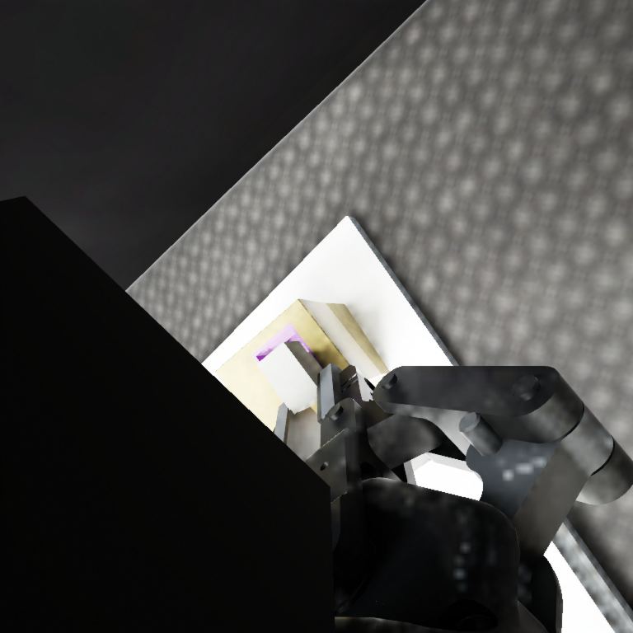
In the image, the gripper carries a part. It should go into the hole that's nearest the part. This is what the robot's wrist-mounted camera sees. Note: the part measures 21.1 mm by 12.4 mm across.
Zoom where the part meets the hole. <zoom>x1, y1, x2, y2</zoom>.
<zoom>210, 280, 430, 500</zoom>
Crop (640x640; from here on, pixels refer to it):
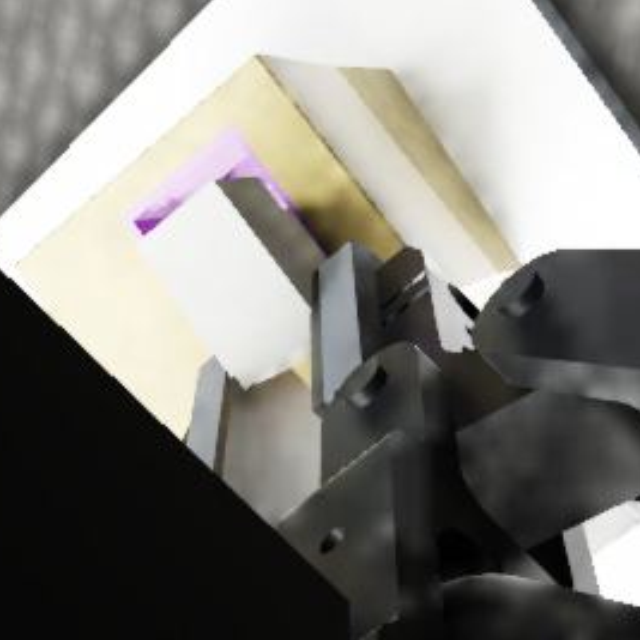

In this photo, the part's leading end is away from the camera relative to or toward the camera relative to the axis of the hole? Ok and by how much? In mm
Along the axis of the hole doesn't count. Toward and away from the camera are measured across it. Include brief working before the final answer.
Leading end at (295, 266), hole at (242, 259)
Gap along the axis ≈ 0.7 mm
Pushed straight in, it lands at (297, 266)
Its miss has a component of 51.8 px toward the camera
Scale that way ≈ 7.31 px/mm
Offset = 51.8 / 7.31 = 7.1 mm
Answer: Toward, 7.1 mm

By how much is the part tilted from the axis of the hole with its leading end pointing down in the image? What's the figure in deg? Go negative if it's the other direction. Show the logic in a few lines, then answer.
Leading end at (295, 266)
20 mm back along its center line: (245, 280)
If it were straight, that would be at (244, 278)
The difference has a component of 2.2 px down in the image
At about 8.59 px/mm, that's 2.2 / 8.59 = 0.3 mm
Its rear end leans asin(0.3 / 20) = 1° that way, so its leading end points up in the image
Answer: -1

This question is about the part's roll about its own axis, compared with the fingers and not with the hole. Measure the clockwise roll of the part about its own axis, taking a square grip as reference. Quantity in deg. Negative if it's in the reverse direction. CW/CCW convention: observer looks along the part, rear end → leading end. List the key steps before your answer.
Across its leading end, its midline runs from (256, 215) to (334, 318)
Square in the fingers, that would run from (256, 216) to (334, 317)
So it's rolled about 1° clockwise
Answer: +1

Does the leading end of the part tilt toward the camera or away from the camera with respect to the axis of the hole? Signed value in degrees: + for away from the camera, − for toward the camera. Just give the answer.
0

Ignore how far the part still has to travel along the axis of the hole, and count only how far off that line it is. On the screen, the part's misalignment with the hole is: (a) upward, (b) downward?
(b) downward

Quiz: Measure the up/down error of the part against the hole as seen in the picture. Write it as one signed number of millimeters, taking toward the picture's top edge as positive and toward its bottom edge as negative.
-2.4 mm
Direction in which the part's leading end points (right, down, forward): [0.29, 0.01, 0.96]
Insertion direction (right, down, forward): [0.29, 0.02, 0.96]
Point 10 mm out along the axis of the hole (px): (216, 264)
